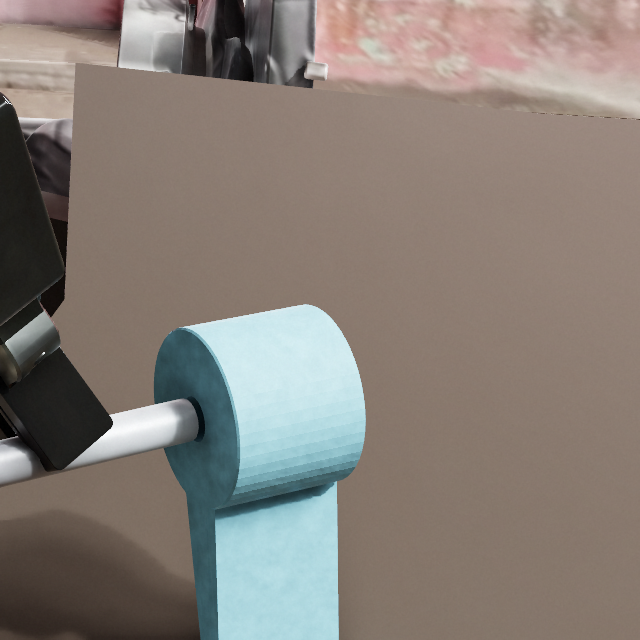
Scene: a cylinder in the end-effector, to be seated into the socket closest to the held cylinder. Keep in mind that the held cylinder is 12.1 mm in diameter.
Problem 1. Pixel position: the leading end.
(187, 419)
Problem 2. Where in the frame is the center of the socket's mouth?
(194, 419)
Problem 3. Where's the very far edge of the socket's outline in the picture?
(184, 421)
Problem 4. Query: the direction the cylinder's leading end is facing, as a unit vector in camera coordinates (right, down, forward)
[0.82, -0.18, 0.54]
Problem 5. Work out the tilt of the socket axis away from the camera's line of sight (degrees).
65.1
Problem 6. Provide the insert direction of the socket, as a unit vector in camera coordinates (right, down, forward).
[0.86, -0.17, 0.48]
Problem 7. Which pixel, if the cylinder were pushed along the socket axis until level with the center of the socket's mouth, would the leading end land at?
(194, 418)
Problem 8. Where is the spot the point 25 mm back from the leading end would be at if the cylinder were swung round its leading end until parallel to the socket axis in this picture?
(105, 436)
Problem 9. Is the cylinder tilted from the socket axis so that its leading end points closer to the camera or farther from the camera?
farther
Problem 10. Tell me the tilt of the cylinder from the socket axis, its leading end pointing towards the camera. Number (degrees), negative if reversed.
-4.2
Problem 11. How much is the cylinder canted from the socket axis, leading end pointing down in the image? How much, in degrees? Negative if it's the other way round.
-1.3
